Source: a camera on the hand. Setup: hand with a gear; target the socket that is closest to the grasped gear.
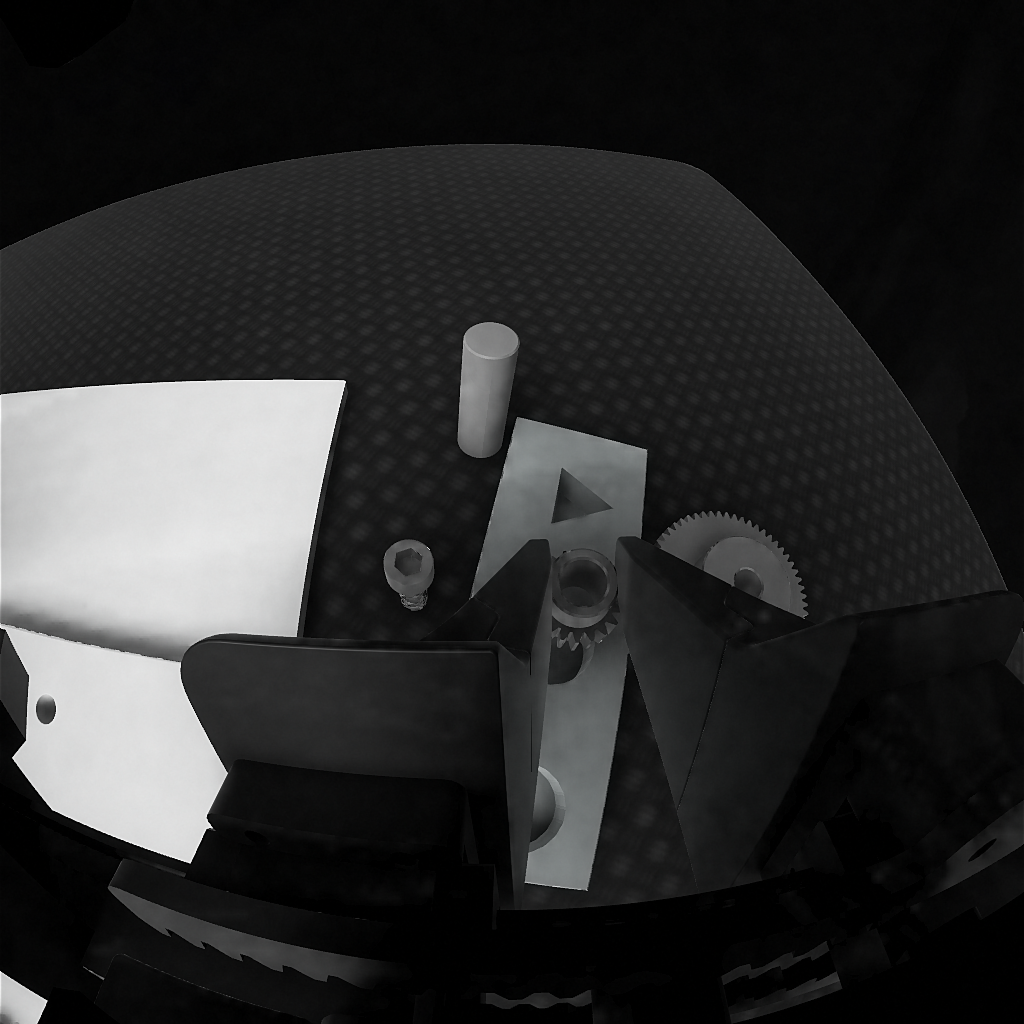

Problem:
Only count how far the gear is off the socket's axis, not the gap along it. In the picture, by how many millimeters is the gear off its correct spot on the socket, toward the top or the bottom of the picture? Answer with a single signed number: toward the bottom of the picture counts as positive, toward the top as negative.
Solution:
-6.2 mm
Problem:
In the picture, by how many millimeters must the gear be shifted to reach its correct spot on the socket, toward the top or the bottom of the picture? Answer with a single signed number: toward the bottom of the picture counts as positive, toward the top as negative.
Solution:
+6.2 mm
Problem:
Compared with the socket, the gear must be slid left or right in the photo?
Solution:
Left
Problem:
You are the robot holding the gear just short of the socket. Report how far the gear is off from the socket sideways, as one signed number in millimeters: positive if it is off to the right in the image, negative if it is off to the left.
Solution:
+4.0 mm
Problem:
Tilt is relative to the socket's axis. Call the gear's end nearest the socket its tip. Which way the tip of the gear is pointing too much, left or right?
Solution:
It points too much to the right.
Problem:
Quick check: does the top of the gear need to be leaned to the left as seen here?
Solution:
No.
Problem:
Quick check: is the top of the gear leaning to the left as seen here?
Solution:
Yes.
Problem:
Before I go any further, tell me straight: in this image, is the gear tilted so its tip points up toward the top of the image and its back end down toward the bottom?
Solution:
Yes
